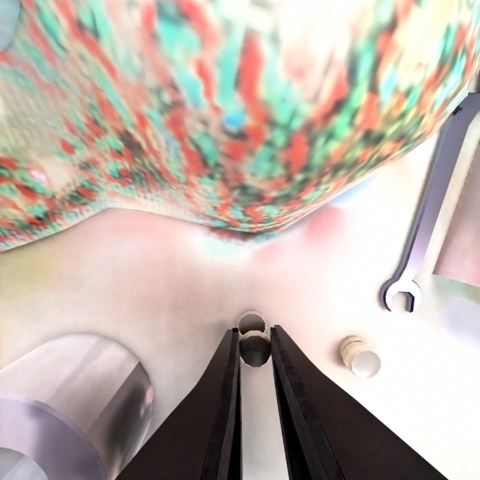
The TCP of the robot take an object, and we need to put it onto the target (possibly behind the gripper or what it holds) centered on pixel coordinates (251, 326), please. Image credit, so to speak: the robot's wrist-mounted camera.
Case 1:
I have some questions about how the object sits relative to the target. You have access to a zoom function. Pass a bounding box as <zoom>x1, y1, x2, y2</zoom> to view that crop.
<zoom>210, 290, 310, 390</zoom>
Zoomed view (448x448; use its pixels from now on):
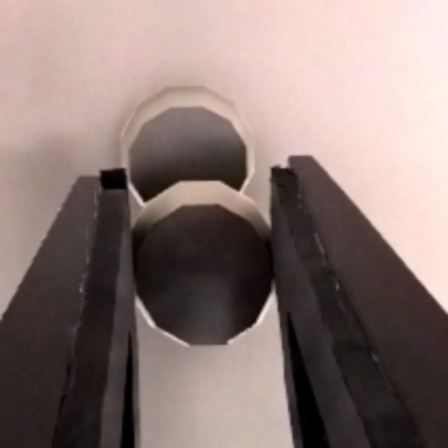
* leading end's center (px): (201, 252)
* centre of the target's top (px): (188, 164)
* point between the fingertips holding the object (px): (199, 215)
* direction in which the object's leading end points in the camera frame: [0.03, 0.07, 1.00]
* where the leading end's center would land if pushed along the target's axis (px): (195, 207)
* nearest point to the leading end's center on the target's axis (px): (193, 205)
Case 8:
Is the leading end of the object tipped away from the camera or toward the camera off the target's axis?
away
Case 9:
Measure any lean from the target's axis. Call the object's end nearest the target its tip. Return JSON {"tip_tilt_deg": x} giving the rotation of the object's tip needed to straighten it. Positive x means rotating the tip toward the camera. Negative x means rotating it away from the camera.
{"tip_tilt_deg": 8}
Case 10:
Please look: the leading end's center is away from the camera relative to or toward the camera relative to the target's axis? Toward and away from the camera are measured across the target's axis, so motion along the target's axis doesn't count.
away
